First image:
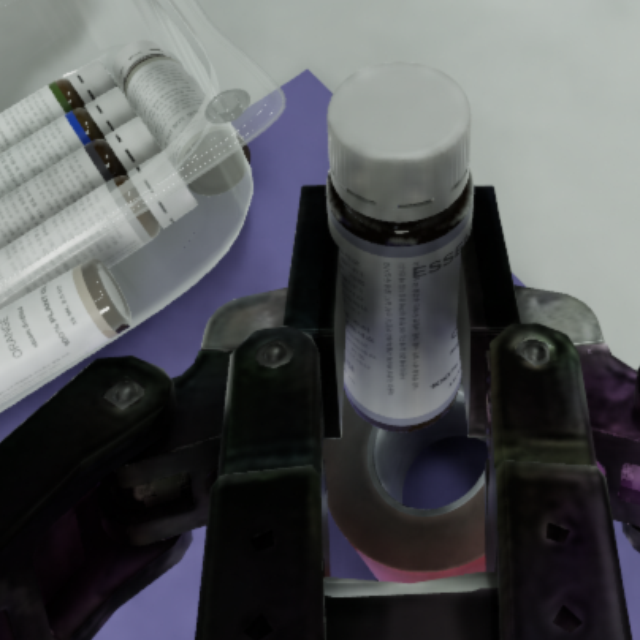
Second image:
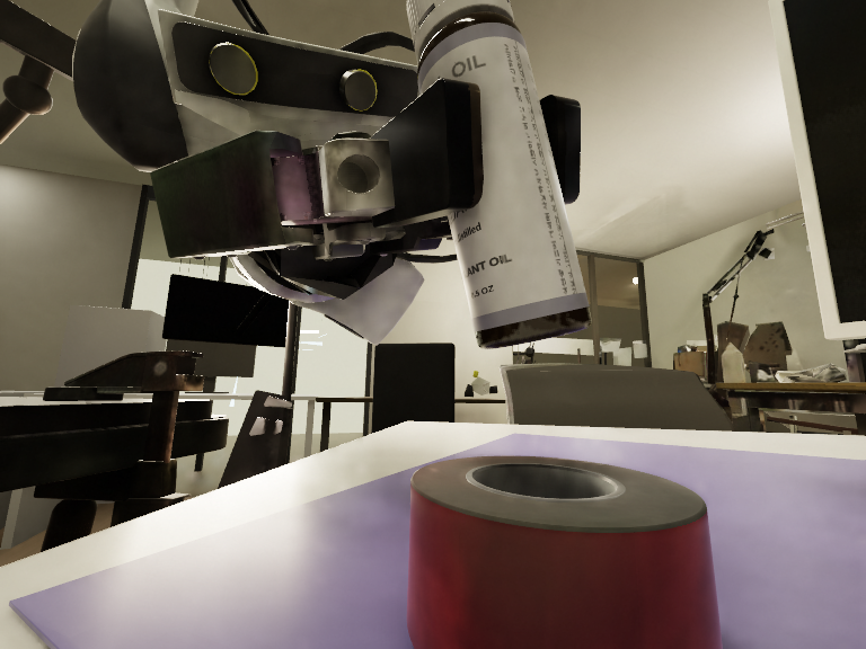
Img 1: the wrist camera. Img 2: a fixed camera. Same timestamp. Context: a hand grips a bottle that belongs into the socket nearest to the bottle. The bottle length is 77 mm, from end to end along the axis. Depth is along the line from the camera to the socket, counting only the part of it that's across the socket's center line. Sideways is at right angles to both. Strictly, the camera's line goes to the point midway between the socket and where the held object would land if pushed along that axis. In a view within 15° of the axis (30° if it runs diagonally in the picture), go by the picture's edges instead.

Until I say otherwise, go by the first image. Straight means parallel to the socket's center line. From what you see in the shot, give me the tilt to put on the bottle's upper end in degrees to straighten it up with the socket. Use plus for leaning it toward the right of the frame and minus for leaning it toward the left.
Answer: -13°
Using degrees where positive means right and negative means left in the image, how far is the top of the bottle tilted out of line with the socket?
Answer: 13°
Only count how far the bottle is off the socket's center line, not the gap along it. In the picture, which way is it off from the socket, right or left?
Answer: right
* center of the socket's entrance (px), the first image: [432, 445]
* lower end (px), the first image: [402, 379]
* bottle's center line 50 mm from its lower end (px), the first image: [400, 221]
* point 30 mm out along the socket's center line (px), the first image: [395, 376]
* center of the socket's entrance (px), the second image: [539, 478]
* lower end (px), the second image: [533, 338]
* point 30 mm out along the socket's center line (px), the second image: [534, 328]
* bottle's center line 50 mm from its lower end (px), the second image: [480, 111]
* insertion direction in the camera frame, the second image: [-0.01, 0.99, -0.17]
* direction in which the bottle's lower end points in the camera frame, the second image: [0.22, 0.98, -0.05]
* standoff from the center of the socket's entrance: 27.7 mm
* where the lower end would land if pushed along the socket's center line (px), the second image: [538, 479]
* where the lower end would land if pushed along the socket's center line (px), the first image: [435, 442]
